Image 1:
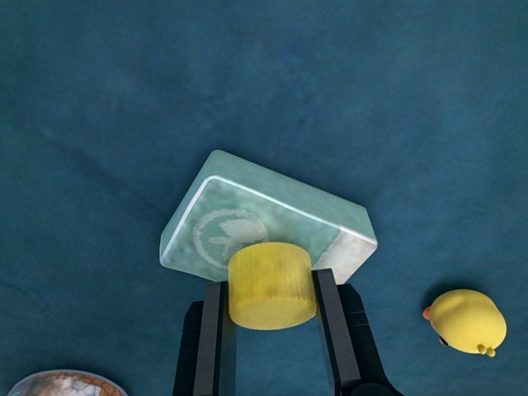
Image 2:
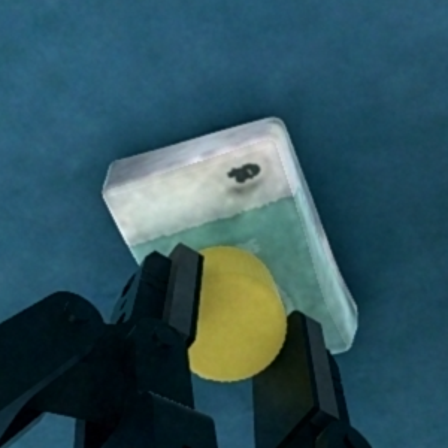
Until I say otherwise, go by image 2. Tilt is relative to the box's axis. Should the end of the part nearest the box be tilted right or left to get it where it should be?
right

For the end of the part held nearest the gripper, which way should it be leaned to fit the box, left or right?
left

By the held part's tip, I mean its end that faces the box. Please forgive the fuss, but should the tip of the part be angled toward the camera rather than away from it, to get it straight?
Yes

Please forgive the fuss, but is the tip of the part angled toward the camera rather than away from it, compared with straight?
No

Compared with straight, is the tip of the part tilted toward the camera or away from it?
The tip is tilted 15° away from the camera.

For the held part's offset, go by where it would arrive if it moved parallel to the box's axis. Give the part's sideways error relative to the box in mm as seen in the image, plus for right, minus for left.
-2.2 mm

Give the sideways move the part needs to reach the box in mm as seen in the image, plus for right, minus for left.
+2.2 mm

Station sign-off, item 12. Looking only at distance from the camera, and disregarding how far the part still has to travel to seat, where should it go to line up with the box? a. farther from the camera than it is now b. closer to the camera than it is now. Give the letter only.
b

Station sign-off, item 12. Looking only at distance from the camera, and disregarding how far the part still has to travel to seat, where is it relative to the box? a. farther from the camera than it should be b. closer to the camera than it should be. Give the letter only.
a

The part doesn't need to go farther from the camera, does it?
No, it doesn't.
